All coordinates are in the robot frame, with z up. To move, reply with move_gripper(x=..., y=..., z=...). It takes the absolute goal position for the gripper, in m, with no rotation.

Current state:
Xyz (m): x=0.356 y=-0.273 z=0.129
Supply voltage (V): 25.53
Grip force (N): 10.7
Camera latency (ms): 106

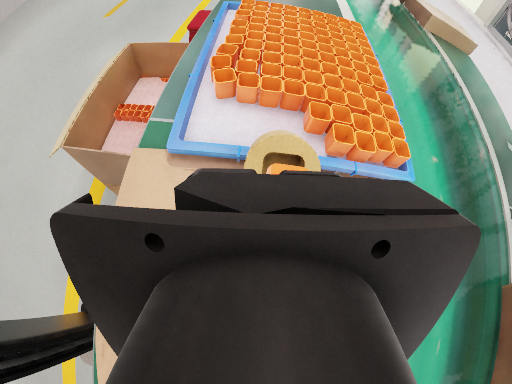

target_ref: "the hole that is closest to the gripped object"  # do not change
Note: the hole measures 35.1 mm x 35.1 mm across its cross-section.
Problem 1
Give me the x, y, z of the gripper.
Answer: x=0.356 y=-0.273 z=0.129
